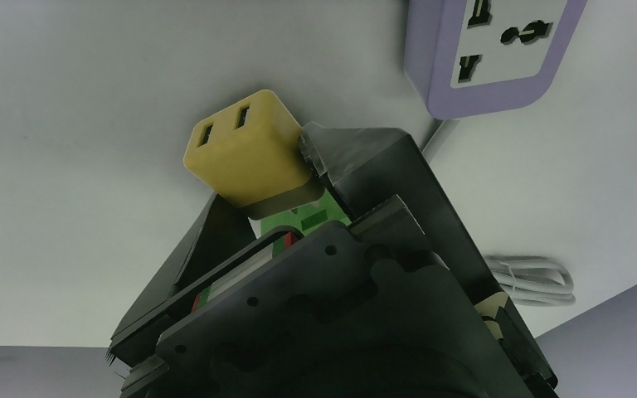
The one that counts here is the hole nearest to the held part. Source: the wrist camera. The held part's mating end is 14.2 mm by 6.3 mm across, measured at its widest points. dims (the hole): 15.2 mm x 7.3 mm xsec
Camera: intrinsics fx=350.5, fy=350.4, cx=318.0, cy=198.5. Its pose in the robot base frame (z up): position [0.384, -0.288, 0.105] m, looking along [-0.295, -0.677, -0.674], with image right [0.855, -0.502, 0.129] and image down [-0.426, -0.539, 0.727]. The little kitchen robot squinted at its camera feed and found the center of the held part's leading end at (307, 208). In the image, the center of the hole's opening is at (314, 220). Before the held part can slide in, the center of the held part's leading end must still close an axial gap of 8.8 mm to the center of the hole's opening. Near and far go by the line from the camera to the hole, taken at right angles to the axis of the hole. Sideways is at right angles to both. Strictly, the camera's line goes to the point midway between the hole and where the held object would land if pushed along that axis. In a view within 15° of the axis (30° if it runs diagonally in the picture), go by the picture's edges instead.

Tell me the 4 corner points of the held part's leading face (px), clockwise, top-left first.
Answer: (295, 207), (319, 199), (319, 208), (294, 216)
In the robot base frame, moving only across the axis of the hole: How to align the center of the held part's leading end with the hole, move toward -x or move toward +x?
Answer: -x
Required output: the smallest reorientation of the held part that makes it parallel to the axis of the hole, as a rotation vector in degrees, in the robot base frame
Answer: [-1, 0, 0]
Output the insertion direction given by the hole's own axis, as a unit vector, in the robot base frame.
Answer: [0.00, -1.00, 0.00]
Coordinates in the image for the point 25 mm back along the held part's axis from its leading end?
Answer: (278, 179)
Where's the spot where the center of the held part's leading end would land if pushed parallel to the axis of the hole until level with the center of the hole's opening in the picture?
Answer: (315, 217)
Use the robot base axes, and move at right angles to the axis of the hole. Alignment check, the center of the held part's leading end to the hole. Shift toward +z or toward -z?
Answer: +z
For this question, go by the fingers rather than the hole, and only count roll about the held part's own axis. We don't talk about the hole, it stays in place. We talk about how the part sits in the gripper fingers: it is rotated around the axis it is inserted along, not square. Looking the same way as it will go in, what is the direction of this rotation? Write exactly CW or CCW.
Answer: CW
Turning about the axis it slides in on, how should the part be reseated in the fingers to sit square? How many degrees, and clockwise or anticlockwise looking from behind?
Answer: 21 degrees anticlockwise
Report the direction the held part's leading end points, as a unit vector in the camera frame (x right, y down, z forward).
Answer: [0.49, 0.53, 0.69]
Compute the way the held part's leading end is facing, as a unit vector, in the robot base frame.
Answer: [-0.01, -1.00, -0.01]
